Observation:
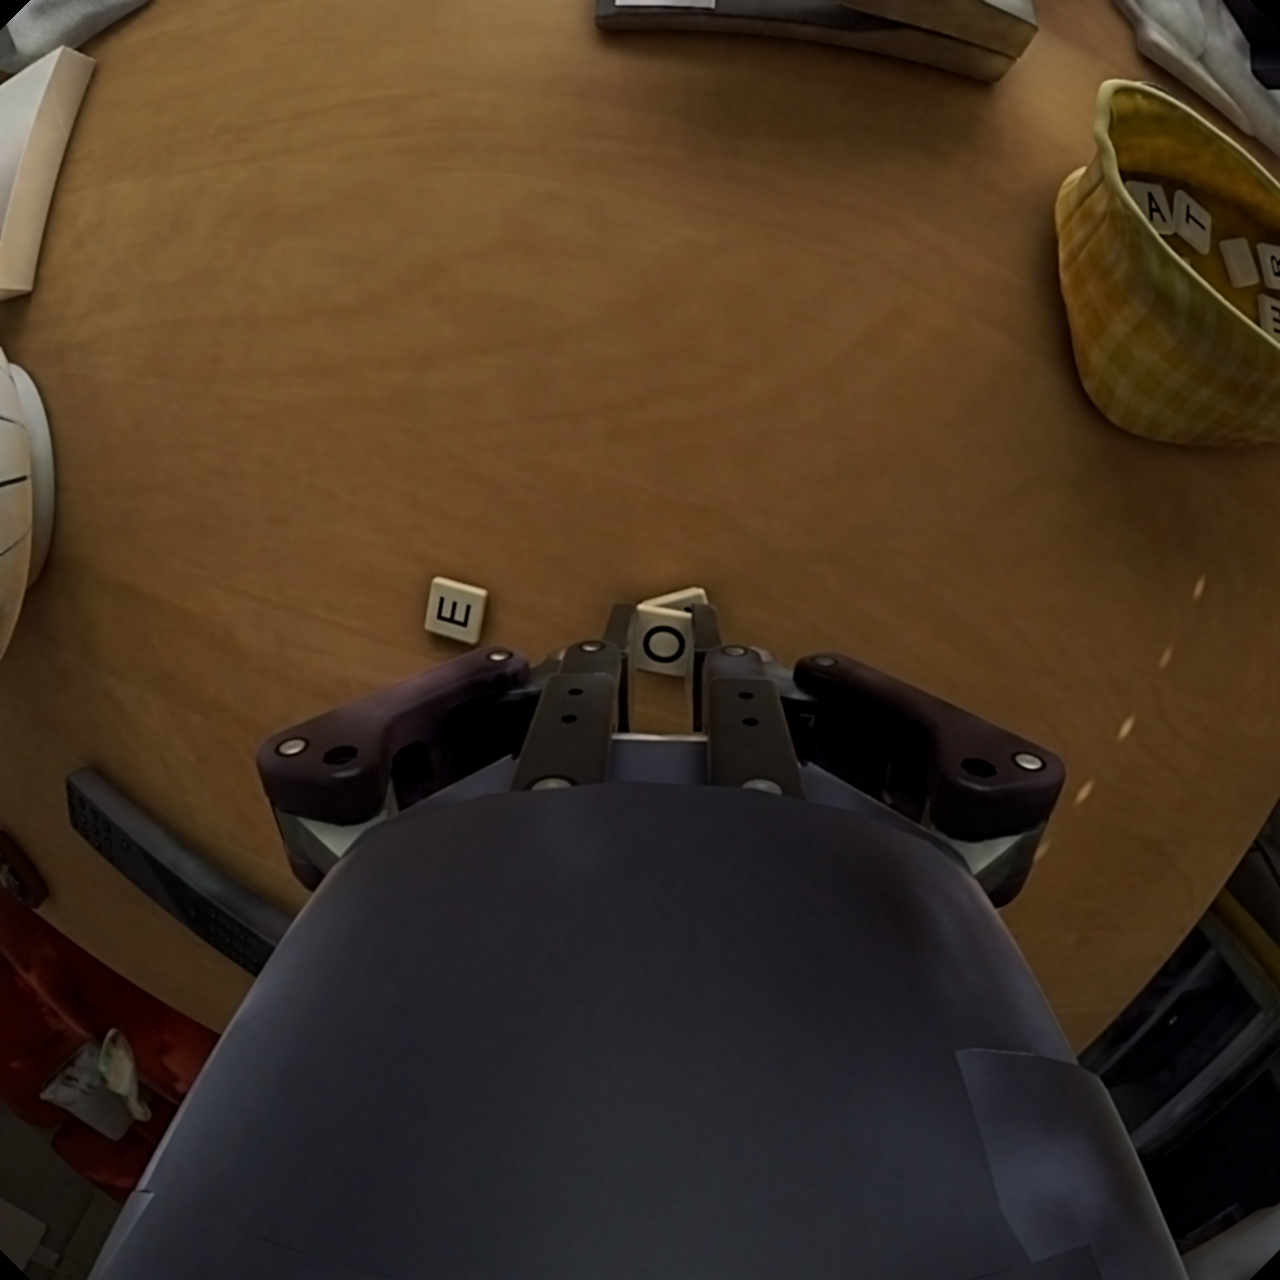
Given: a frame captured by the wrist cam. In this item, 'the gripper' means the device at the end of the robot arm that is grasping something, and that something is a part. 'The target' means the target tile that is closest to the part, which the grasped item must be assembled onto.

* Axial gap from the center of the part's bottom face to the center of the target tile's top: 12.9 mm
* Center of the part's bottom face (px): [664, 640]
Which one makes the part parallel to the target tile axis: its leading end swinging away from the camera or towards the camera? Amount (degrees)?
Towards, 4 deg
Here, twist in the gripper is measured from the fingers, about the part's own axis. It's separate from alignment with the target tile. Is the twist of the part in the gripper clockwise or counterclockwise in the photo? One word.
clockwise
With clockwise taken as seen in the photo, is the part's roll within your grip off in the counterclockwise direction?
No
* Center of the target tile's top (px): [682, 626]
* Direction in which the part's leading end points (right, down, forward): [0.05, -0.27, 0.96]
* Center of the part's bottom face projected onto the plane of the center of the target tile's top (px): [664, 626]
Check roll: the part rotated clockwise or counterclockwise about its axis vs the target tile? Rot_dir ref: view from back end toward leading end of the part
Clockwise
